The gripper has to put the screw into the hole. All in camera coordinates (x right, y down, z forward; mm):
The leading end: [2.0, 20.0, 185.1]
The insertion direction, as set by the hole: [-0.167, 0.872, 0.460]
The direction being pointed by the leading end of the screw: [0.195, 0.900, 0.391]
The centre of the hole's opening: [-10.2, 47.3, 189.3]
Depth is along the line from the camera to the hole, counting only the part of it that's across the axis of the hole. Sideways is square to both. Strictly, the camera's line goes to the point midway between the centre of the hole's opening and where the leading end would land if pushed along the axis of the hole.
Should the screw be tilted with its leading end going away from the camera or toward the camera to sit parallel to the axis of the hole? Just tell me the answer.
Away
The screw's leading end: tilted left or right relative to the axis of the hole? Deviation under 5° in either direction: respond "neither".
Right
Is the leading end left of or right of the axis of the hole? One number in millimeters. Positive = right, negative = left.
6.7
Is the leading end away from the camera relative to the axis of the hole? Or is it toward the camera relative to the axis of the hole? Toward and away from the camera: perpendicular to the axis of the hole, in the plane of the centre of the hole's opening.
Away
